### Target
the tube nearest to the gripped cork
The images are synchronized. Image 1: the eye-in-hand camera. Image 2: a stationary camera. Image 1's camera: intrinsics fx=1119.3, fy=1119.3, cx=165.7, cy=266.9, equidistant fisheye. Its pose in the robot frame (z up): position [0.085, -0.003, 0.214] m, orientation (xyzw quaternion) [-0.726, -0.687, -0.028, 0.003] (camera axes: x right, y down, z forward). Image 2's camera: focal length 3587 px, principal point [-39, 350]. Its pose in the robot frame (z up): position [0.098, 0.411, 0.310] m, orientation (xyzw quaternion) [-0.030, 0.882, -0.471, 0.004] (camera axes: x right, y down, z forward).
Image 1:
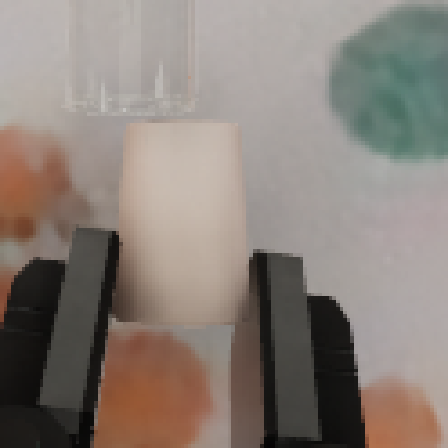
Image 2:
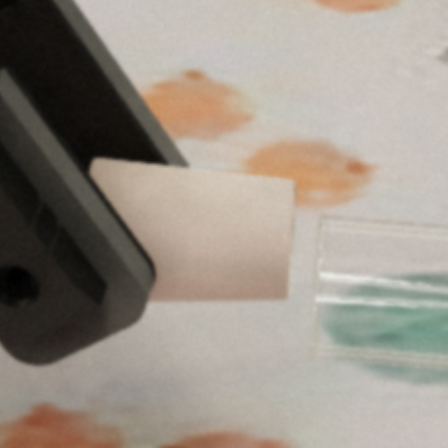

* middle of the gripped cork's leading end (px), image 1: [183, 123]
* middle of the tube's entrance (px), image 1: [130, 108]
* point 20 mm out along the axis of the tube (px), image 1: [129, 243]
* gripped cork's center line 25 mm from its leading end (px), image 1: [181, 304]
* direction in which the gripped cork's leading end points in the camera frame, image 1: [0.01, -1.00, -0.07]
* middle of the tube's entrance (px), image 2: [313, 286]
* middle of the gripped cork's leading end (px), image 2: [292, 240]
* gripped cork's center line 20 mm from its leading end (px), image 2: [141, 232]
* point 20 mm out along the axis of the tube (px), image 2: [165, 274]
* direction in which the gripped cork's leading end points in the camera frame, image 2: [0.99, 0.05, -0.11]
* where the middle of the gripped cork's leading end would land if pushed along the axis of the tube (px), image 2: [318, 242]
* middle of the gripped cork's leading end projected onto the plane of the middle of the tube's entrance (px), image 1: [183, 99]
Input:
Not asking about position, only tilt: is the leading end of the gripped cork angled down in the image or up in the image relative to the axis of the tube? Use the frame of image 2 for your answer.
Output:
up
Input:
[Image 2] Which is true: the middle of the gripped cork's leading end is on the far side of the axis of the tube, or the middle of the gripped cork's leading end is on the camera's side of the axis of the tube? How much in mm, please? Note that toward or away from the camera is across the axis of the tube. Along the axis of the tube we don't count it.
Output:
camera's side, 12 mm
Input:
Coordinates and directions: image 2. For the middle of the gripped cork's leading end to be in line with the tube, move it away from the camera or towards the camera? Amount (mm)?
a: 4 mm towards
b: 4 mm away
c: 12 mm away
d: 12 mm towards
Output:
c
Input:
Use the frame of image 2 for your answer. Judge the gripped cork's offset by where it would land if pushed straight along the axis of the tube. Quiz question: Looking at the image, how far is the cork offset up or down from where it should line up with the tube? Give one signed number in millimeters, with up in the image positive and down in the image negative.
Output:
+6 mm
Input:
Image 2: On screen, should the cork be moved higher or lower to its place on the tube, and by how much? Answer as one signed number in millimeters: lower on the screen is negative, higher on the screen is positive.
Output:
-6 mm
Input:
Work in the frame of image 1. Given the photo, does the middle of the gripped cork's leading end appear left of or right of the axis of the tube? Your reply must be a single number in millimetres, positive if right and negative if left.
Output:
8
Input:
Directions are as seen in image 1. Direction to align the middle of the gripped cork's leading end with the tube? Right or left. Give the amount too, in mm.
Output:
left, 8 mm
